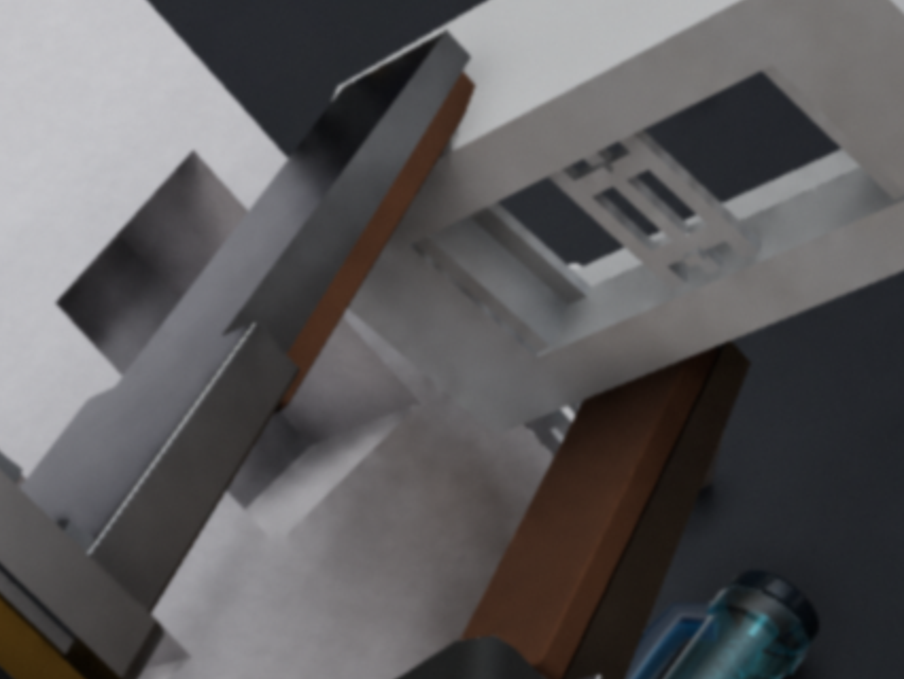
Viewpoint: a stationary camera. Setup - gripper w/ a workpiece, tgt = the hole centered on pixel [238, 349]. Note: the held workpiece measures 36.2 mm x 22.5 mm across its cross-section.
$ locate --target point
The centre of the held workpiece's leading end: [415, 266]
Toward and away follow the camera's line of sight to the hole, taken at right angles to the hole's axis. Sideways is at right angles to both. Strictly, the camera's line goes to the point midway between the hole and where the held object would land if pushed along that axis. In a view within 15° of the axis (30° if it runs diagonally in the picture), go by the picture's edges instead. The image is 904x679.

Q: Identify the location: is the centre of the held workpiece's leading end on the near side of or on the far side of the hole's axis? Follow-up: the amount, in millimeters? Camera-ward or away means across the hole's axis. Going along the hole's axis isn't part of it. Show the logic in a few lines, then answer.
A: Leading end at [415, 266], hole at [238, 349]
Gap along the axis ≈ 17.8 mm
Pushed straight in, it lands at [341, 302]
Its miss has a component of 113.6 px to the far side
Scale that way ≈ 7.73 px/mm
Offset = 113.6 / 7.73 = 14.7 mm
Answer: 14.7 mm to the far side
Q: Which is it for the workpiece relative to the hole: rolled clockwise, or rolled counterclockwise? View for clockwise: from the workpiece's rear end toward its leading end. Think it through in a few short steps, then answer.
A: Across its leading end, its midline runs from [297, 163] to [528, 366]
Matched to the hole, that would run from [313, 139] to [515, 391]
So it's rolled about 13° counterclockwise
Answer: Counterclockwise
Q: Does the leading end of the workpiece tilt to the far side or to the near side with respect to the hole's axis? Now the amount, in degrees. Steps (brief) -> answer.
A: Leading end at [415, 266]
50 mm back along its center line: [758, 100]
If it were straight, that would be at [670, 142]
The difference has a component of 108.3 px to the far side
At about 8.45 px/mm, that's 108.3 / 8.45 = 12.8 mm
Its rear end leans asin(12.8 / 50) = 15° that way, so its leading end points to the near side
Answer: 15° to the near side
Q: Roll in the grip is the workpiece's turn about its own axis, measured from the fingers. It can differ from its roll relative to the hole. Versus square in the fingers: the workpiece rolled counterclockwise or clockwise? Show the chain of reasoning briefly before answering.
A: Across its leading end, its midline runs from [297, 163] to [528, 366]
Square in the fingers, that would run from [304, 150] to [522, 379]
So it's rolled about 6° counterclockwise
Answer: Counterclockwise
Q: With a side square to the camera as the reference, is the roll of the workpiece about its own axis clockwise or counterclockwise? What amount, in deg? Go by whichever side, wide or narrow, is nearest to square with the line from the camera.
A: 31° counterclockwise
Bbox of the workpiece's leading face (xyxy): [262, 91, 556, 443]
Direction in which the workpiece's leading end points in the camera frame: [-0.60, 0.31, 0.73]
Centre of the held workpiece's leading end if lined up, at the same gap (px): [308, 315]
